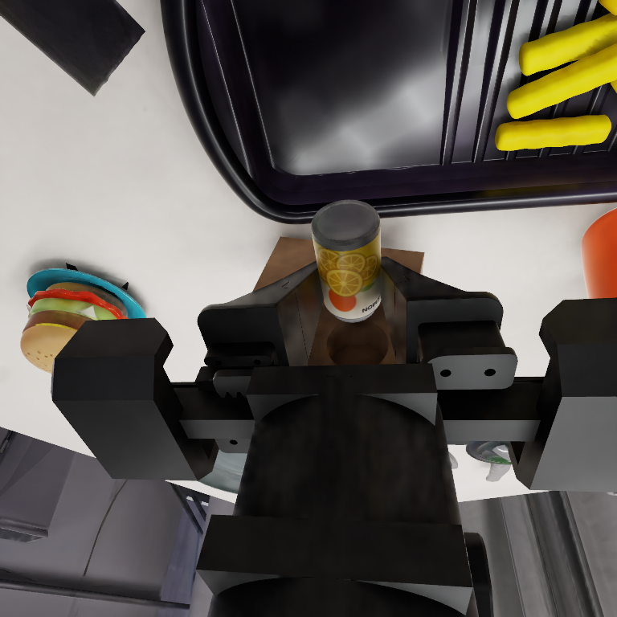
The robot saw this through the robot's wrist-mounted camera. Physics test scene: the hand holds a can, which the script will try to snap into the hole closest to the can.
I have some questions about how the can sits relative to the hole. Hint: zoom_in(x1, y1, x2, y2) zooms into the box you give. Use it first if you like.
zoom_in(220, 170, 480, 430)
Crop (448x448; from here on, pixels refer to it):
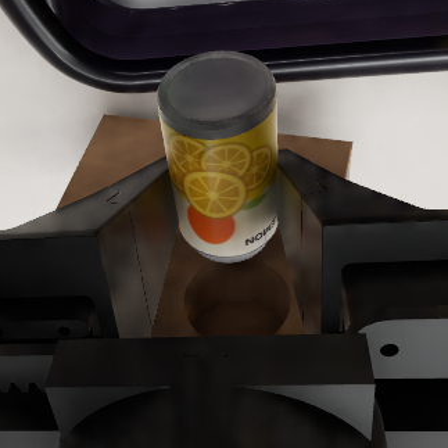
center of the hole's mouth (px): (236, 299)
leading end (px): (229, 231)
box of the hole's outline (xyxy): [183, 257, 290, 346]
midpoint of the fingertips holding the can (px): (230, 163)
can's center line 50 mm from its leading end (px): (216, 95)
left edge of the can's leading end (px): (188, 235)
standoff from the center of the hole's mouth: 29.6 mm
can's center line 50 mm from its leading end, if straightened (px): (219, 96)
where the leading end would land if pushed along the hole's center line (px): (234, 290)
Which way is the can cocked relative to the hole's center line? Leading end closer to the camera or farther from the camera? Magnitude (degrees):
0 deg
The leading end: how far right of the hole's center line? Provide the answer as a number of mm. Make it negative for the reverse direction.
-0.5
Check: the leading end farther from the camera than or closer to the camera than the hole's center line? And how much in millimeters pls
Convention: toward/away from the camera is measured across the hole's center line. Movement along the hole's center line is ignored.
farther, 3.8 mm
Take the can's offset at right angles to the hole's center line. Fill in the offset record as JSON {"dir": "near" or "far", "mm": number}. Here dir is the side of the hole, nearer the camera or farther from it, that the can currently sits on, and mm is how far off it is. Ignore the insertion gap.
{"dir": "far", "mm": 3.8}
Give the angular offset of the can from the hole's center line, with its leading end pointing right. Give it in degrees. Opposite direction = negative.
1
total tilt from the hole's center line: 1 deg
